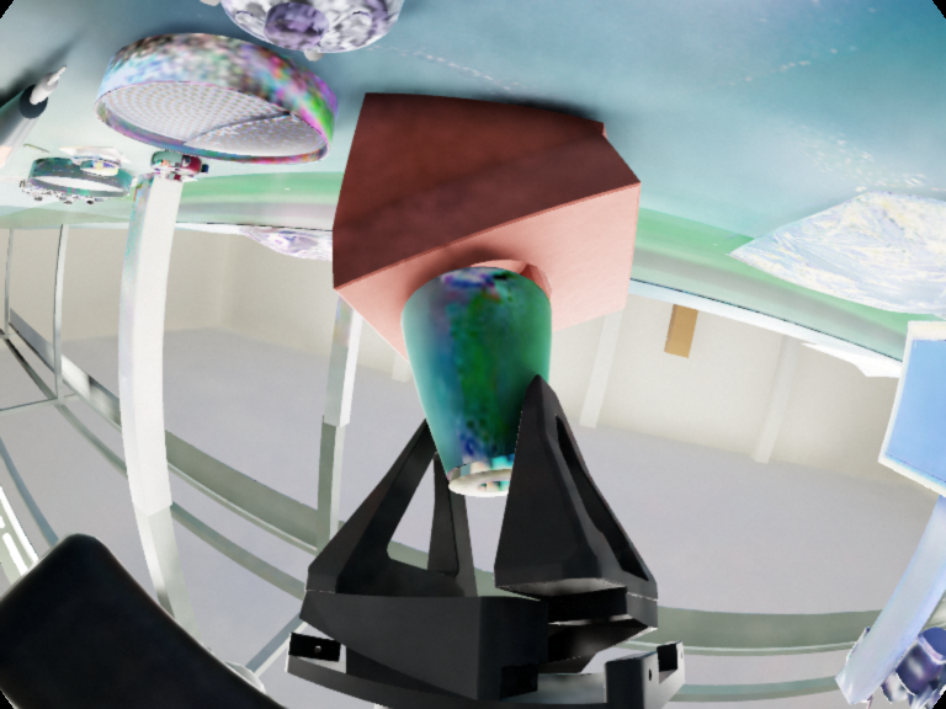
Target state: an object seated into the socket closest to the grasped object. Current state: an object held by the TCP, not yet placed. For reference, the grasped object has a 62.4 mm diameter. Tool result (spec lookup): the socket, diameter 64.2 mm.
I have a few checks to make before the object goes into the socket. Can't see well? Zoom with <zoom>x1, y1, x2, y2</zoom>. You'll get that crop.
<zoom>340, 120, 720, 500</zoom>
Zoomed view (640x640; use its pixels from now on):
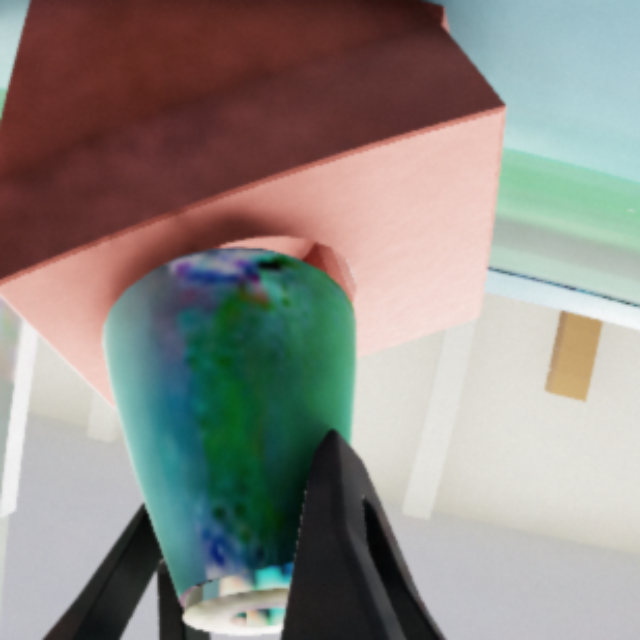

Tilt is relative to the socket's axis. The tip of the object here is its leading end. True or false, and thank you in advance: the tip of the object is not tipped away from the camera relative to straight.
False

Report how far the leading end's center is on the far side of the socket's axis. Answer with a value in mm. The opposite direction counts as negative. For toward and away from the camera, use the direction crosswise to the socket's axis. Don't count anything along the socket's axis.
-9

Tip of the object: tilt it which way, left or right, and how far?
8° to the left
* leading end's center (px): [228, 330]
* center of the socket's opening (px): [242, 317]
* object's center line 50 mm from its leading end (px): [245, 514]
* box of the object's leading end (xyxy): [110, 243, 346, 396]
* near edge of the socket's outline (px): [221, 244]
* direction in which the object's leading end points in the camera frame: [-0.07, -0.82, 0.57]
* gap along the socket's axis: 8 mm
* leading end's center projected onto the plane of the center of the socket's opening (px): [221, 303]
